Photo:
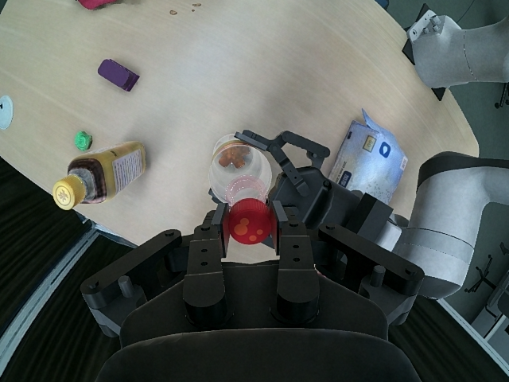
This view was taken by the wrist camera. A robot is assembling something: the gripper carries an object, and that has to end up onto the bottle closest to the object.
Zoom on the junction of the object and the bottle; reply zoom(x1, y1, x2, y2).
zoom(210, 160, 320, 270)
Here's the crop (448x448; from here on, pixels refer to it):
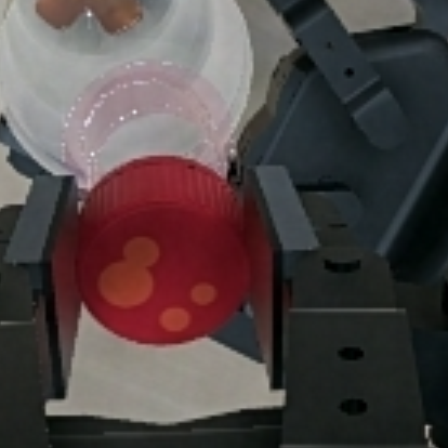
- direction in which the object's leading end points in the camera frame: [-0.05, -0.40, 0.91]
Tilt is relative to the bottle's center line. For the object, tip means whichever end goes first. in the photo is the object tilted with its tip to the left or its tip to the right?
right
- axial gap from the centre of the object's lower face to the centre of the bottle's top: 3 mm
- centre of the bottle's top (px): (157, 173)
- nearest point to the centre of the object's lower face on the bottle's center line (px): (160, 180)
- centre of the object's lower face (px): (161, 230)
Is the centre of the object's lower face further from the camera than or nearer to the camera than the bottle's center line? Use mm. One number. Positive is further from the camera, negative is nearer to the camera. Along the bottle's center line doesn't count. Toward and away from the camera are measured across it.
9
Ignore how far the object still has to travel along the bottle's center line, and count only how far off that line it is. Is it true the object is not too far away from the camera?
No
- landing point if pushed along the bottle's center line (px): (159, 222)
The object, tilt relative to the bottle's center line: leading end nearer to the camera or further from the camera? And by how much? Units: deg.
3 deg nearer
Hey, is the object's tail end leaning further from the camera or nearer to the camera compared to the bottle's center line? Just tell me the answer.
further
